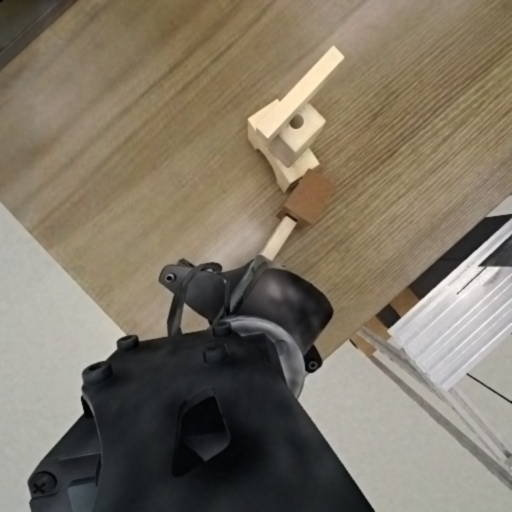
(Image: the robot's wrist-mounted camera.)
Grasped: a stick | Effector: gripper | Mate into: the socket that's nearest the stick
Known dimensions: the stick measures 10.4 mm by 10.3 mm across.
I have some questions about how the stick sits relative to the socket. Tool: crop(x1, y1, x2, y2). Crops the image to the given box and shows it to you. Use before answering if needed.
crop(240, 190, 340, 290)
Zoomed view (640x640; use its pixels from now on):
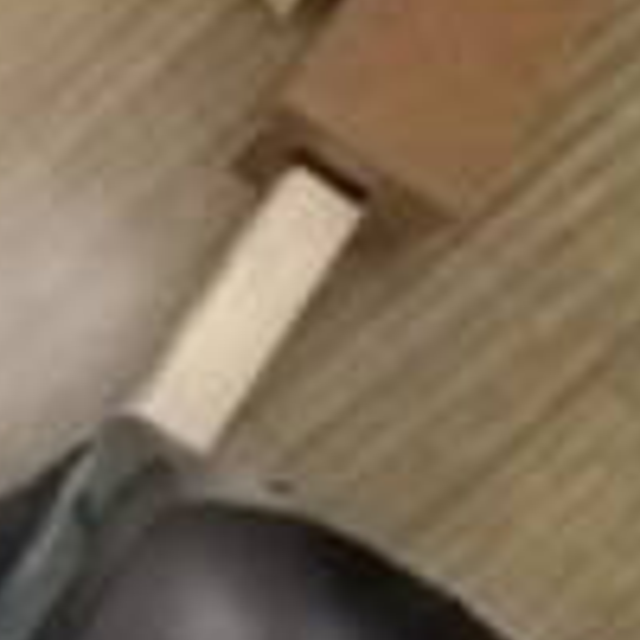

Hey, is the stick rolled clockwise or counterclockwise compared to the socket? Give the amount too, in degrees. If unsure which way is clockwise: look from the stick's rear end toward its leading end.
Hard to tell from this view: somewhere between 17 deg clockwise and 21 deg counterclockwise. I'd look again from closer, or from another side.

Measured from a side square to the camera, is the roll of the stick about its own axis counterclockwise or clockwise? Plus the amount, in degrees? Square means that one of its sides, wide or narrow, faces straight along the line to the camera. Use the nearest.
Can't tell exactly from this view: somewhere between 28 deg clockwise and 10 deg counterclockwise. I'd look again from closer, or from another side.

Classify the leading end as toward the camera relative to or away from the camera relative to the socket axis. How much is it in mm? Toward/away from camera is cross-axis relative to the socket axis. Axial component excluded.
Unclear from this view: probably between 1.0 mm away and 17.0 mm away. I'd look again from closer, or from another side.

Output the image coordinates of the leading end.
[321, 193]

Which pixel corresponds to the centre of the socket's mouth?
[328, 177]

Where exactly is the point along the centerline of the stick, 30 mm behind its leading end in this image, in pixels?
[194, 386]

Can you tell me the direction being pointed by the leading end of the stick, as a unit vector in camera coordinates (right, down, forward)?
[0.55, -0.84, 0.01]

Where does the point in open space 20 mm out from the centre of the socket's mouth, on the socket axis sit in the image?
[242, 309]

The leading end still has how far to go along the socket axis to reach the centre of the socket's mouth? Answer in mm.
1.3 mm

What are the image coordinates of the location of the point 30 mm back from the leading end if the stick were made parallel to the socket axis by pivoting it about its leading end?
[195, 386]

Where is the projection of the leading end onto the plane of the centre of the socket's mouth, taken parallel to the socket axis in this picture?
[326, 184]

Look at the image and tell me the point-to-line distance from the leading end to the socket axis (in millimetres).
3.8 mm
